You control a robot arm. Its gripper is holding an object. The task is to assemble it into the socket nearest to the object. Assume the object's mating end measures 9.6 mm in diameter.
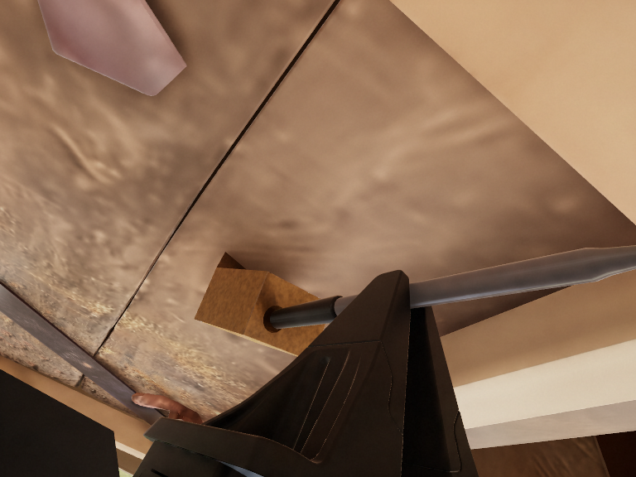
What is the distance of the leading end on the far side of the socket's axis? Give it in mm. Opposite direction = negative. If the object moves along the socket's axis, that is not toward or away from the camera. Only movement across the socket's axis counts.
-0.4
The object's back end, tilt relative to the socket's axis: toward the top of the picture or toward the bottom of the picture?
up
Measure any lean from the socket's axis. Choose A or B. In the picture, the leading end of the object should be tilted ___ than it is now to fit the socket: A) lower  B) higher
B
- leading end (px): (276, 319)
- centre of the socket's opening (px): (274, 319)
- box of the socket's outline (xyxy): [263, 305, 286, 332]
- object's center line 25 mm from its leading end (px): (310, 313)
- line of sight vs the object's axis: 34 deg
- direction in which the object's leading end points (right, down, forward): [-0.63, 0.24, 0.74]
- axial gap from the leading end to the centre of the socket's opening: 1.6 mm
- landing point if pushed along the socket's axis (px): (274, 319)
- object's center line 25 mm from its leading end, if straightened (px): (311, 327)
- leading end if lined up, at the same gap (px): (276, 319)
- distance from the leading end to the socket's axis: 0.4 mm
